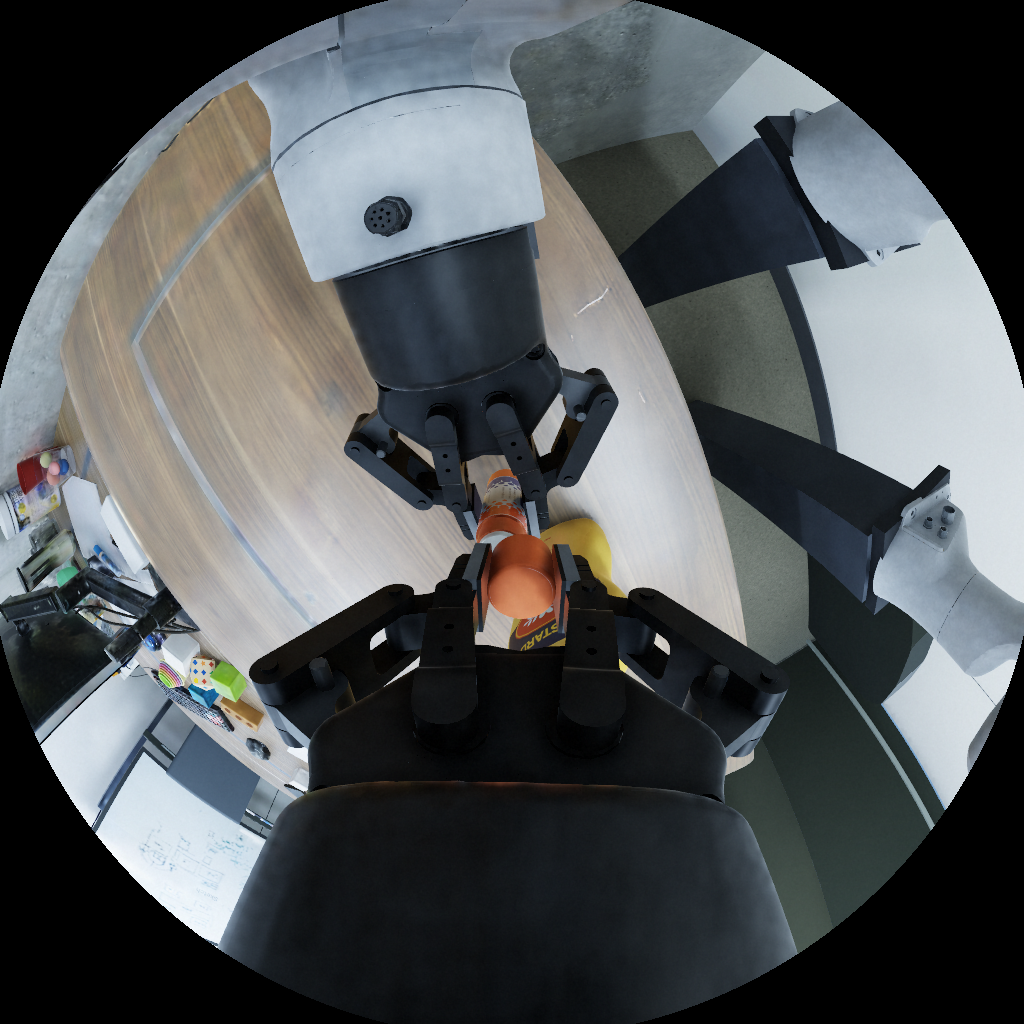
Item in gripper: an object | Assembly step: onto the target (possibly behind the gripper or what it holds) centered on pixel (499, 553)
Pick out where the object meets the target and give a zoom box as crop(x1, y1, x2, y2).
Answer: crop(430, 440, 600, 610)
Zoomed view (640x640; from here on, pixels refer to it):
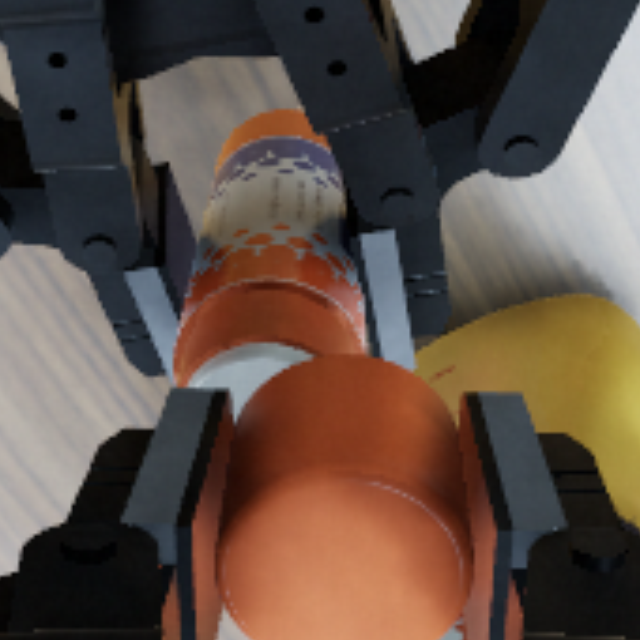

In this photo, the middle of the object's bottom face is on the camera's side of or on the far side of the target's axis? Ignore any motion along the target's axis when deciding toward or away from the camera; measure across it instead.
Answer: Camera's side

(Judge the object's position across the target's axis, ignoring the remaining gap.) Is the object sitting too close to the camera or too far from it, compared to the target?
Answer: Too close

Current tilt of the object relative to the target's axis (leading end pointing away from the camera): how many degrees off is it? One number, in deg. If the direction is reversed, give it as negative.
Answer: 0

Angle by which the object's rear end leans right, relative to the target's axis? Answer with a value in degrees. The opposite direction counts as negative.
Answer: 0
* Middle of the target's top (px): (263, 429)
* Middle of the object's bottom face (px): (345, 455)
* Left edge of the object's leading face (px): (229, 449)
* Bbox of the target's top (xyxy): [177, 352, 349, 500]
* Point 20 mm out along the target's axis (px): (254, 515)
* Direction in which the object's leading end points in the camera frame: [0.03, -0.41, 0.91]

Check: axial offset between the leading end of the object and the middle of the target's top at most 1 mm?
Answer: No
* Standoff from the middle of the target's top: 15.6 mm
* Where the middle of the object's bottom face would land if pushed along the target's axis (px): (345, 391)
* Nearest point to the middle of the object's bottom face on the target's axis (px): (256, 494)
